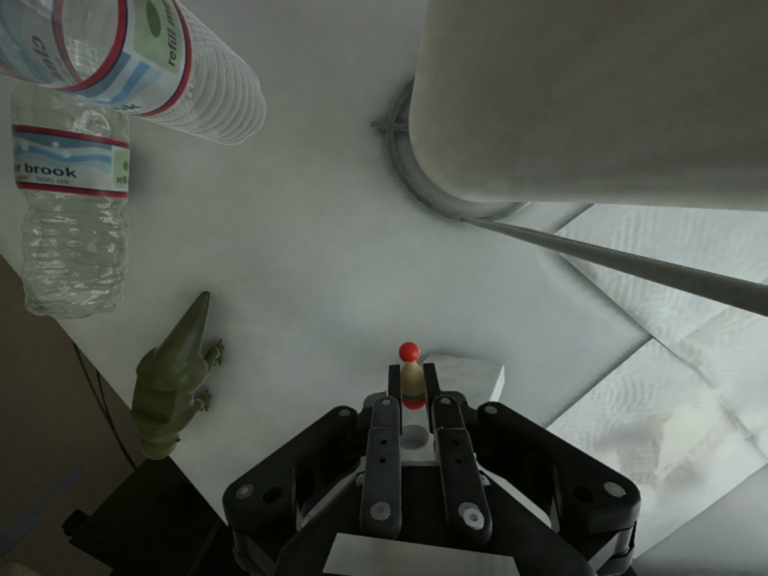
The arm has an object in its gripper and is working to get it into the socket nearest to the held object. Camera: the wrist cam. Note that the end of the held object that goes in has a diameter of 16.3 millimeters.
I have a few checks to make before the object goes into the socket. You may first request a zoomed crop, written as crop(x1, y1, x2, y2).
crop(340, 300, 500, 460)
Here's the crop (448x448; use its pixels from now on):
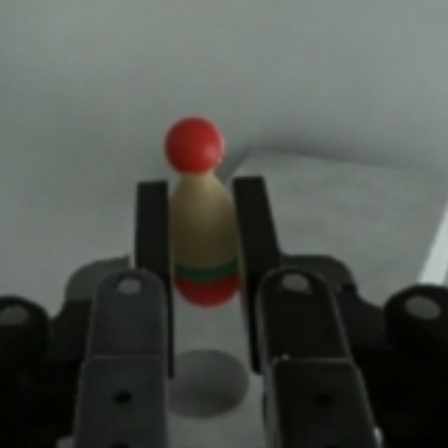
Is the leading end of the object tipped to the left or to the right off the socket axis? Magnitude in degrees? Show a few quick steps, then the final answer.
Leading end at (208, 290)
30 mm back along its center line: (195, 163)
If it were straight, that would be at (193, 162)
The difference has a component of 1.9 px to the right
At about 4.97 px/mm, that's 1.9 / 4.97 = 0.4 mm
Its tail end leans asin(0.4 / 30) = 1° that way, so its leading end points to the left
Answer: 1° left
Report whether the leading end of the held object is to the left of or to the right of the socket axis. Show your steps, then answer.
Leading end at (208, 290), socket at (201, 382)
Gap along the axis ≈ 23.0 mm
Pushed straight in, it lands at (219, 381)
Its miss has a component of 17.6 px to the right
Scale that way ≈ 4.6 px/mm
Offset = 17.6 / 4.6 = 3.8 mm
Answer: right
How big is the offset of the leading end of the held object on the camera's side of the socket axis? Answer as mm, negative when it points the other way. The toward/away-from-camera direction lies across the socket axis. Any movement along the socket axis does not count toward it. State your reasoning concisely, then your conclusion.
Leading end at (208, 290), socket at (201, 382)
Gap along the axis ≈ 23.0 mm
Pushed straight in, it lands at (219, 381)
Its miss has a component of 1.7 px nearer to the camera
Scale that way ≈ 3.32 px/mm
Offset = 1.7 / 3.32 = 0.5 mm
Answer: 0.5
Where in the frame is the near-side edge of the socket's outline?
(205, 418)
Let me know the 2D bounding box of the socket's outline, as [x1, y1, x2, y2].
[153, 348, 249, 418]
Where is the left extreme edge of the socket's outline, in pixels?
(153, 386)
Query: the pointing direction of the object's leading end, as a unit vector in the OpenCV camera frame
[0.11, 0.95, 0.28]
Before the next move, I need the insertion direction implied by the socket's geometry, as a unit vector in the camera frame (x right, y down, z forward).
[0.12, 0.96, 0.26]
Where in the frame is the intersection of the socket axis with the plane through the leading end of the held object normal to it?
(190, 290)
